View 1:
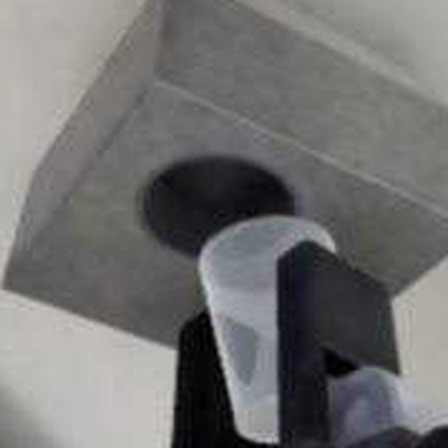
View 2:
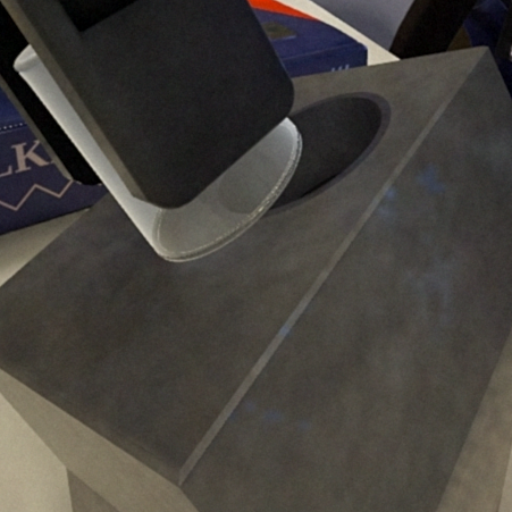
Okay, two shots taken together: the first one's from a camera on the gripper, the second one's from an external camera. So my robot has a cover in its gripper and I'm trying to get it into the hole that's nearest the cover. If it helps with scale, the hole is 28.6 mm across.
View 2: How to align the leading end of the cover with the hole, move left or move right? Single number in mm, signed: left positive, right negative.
-11.7

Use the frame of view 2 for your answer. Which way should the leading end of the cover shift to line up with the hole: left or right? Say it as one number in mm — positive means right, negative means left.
+11.7
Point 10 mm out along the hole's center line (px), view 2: (267, 97)
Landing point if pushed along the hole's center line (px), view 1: (266, 241)
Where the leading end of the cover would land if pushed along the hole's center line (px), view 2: (238, 203)
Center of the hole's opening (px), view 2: (298, 149)
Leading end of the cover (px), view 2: (227, 185)

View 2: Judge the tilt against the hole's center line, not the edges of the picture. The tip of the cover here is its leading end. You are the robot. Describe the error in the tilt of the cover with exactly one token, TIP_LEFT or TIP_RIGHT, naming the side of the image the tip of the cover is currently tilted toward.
TIP_RIGHT

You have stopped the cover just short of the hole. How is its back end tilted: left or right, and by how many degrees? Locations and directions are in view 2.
Left, 8°
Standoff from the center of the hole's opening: 3.3 mm
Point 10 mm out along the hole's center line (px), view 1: (216, 254)

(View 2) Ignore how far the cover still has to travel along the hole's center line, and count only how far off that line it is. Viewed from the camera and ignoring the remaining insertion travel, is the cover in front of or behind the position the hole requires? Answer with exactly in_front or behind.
in_front

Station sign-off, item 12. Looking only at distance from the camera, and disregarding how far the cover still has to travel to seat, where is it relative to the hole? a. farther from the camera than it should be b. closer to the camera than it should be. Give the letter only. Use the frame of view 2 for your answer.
b
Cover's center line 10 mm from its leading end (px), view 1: (274, 302)
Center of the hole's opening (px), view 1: (218, 211)

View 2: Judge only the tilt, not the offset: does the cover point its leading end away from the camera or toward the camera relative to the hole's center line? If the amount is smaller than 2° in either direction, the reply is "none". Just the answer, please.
Away

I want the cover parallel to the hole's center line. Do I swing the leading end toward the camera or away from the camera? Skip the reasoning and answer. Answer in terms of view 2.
Toward
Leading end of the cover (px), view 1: (266, 255)
